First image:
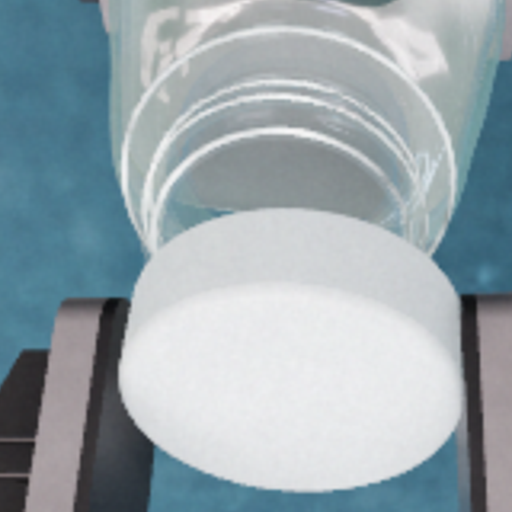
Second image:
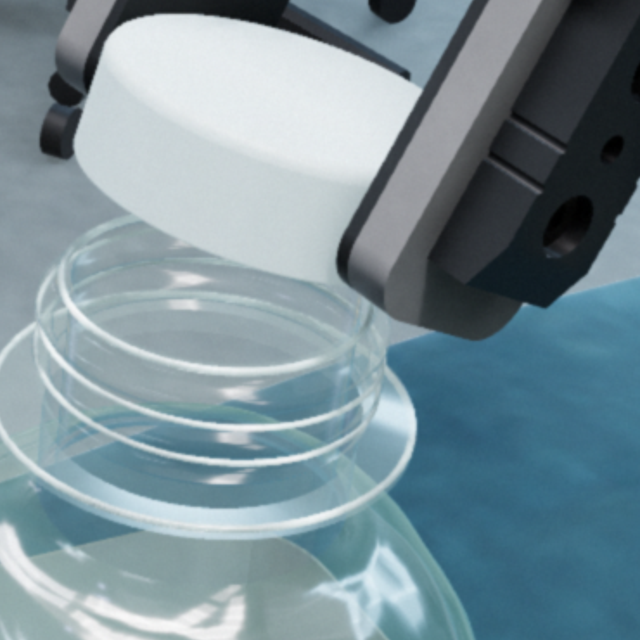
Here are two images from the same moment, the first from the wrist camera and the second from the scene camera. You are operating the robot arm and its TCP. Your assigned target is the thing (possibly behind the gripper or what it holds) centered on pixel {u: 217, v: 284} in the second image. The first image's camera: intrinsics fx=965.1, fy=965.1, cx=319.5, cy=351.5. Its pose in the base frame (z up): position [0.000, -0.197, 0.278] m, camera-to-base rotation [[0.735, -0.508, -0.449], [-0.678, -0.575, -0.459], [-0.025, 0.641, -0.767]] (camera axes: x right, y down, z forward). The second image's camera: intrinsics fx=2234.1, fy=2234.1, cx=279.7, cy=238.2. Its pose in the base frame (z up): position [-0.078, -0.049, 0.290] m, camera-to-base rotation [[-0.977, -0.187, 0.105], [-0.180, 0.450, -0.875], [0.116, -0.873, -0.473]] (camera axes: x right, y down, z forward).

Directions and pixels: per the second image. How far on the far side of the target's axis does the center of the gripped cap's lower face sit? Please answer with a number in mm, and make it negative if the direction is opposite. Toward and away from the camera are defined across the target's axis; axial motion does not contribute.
5.4
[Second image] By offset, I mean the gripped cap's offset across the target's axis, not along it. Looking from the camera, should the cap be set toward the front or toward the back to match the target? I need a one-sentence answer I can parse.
It should be set toward the front.
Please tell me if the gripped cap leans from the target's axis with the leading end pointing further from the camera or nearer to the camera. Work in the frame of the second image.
nearer
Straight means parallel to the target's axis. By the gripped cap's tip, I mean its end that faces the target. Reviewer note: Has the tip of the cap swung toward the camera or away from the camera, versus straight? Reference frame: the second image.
The tip has swung 6° toward the camera.
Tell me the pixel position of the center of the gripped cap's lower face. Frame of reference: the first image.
(297, 327)
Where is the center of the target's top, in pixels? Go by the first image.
(281, 249)
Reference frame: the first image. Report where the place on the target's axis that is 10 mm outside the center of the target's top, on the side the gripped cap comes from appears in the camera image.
(277, 298)
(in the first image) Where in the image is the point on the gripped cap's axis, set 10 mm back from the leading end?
(291, 396)
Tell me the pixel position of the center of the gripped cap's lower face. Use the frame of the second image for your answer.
(261, 194)
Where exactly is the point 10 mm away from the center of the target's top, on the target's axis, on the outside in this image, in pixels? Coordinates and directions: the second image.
(227, 195)
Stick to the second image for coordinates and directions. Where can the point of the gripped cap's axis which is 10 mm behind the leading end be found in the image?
(291, 104)
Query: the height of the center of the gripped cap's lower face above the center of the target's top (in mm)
7.8
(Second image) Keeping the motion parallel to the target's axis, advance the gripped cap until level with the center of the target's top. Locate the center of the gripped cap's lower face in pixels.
(253, 261)
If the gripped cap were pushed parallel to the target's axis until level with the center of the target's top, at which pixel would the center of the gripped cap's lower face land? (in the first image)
(299, 289)
